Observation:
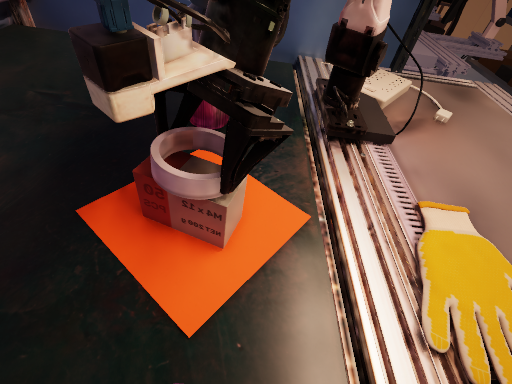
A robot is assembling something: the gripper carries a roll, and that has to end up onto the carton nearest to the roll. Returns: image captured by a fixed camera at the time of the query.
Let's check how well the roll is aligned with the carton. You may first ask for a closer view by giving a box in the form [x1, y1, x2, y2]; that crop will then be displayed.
[50, 10, 300, 260]
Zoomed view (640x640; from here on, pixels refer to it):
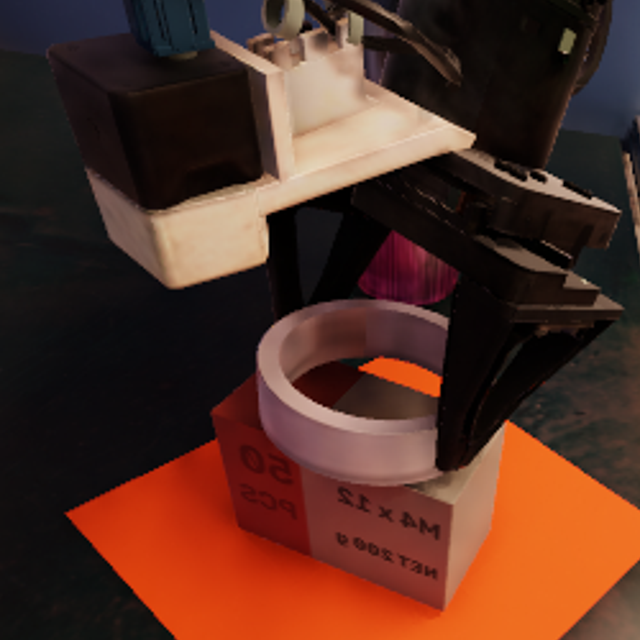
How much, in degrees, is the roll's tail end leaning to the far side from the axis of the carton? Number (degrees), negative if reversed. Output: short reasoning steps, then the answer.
If it were straight, the roll would be seen about 49° from end-on
It's seen about 52° from end-on
Its tail end leans 52 - 49 = 3° to the far side, so its leading end points to the near side
Answer: 3
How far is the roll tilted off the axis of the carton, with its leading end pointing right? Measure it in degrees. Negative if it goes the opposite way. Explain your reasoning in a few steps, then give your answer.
Leading end at x=377, y=409
20 mm back along its center line: x=380, y=367
If it were straight, that would be at x=376, y=369
The difference has a component of 3.8 px right
At about 2.72 px/mm, that's 3.8 / 2.72 = 1.4 mm
Its tail end leans asin(1.4 / 20) = 4° that way, so its leading end points left
Answer: -4
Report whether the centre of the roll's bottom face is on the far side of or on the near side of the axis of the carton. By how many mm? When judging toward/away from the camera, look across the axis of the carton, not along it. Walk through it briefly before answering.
Leading end at x=377, y=409, carton at x=363, y=416
Gap along the axis ≈ 5.8 mm
Pushed straight on, it lands at x=377, y=420
Its miss has a component of 4.6 px to the near side
Scale that way ≈ 1.67 px/mm
Offset = 4.6 / 1.67 = 2.8 mm
Answer: 2.8 mm to the near side
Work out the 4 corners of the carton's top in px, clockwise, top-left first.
x=208, y=411, x=287, y=341, x=507, y=420, x=453, y=505
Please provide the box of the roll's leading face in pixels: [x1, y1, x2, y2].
[260, 347, 485, 486]
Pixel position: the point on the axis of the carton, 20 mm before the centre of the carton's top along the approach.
x=361, y=376
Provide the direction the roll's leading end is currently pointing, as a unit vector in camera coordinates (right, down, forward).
[-0.19, 0.73, 0.65]
